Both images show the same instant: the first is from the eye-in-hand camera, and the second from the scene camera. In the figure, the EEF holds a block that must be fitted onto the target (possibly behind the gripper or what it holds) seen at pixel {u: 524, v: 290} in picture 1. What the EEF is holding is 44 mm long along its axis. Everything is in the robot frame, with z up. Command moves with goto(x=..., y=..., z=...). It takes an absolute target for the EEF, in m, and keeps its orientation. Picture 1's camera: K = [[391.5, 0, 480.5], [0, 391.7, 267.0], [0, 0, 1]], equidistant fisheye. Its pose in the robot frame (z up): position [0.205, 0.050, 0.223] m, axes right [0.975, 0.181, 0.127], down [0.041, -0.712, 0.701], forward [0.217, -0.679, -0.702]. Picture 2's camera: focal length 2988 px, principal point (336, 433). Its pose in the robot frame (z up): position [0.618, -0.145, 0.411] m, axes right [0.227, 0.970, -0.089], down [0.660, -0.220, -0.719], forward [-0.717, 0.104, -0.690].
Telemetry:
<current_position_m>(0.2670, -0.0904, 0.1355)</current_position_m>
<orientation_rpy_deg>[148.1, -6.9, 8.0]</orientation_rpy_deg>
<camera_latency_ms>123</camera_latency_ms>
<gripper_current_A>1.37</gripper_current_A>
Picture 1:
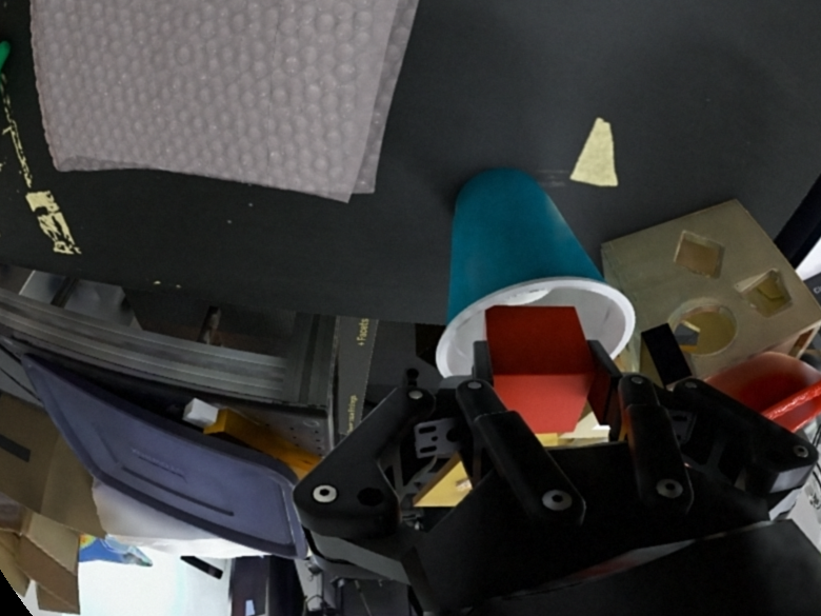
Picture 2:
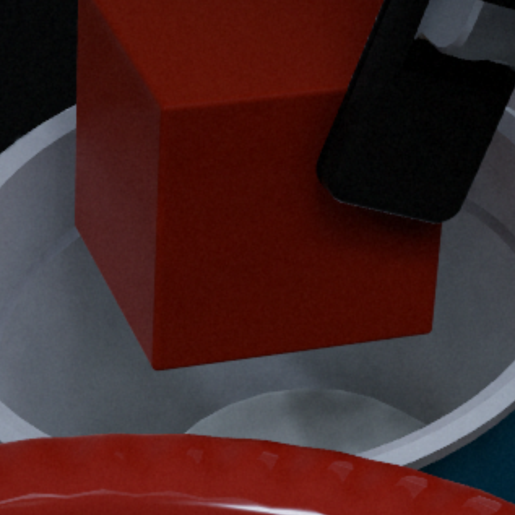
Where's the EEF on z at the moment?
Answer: 0.1355

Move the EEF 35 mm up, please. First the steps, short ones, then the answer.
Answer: Now at (0.2670, -0.0904, 0.1355)
Move by (0.0000, 0.0000, 0.0350)
x: 0.2670 + 0.0000 = 0.2670
y: -0.0904 + 0.0000 = -0.0904
z: 0.1355 + 0.0350 = 0.1705
Answer: goto(x=0.2670, y=-0.0904, z=0.1705)
